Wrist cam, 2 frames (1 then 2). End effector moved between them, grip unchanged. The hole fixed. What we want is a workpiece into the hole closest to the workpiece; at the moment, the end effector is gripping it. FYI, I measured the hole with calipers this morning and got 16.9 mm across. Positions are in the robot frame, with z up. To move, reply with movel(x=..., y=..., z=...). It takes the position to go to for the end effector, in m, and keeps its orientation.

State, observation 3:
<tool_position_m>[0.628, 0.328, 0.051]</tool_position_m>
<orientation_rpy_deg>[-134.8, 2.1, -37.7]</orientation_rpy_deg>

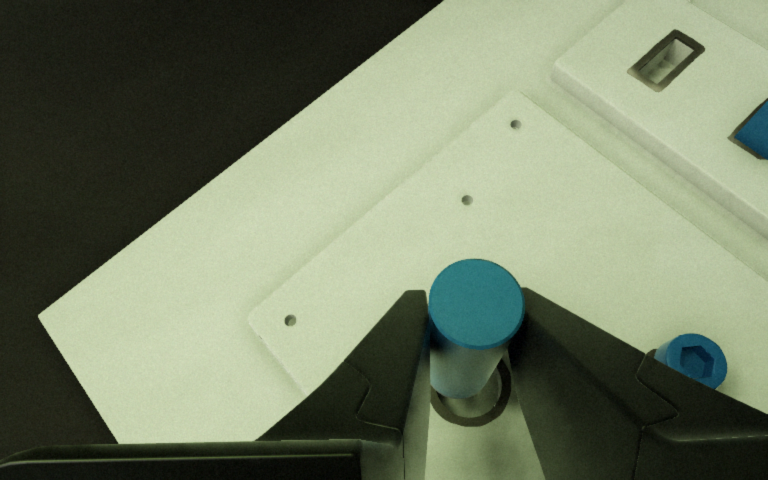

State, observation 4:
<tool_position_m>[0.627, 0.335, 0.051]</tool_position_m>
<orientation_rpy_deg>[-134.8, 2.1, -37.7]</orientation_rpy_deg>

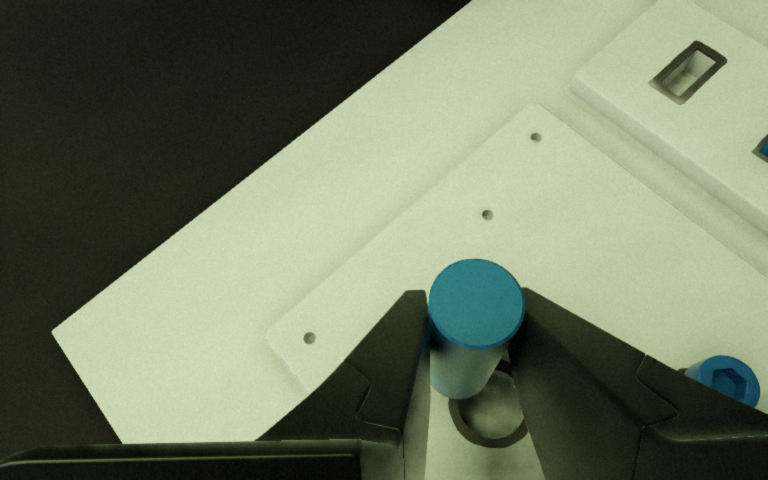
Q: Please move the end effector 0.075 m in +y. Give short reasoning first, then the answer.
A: Now at [0.627, 0.335, 0.051]
Move by [0.000, 0.075, 0.000]
x: 0.627 + 0.000 = 0.627
y: 0.335 + 0.075 = 0.410
z: 0.051 + 0.000 = 0.051
Answer: movel(x=0.627, y=0.410, z=0.051)
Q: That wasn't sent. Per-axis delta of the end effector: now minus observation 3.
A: [-0.001, 0.007, 0.000]
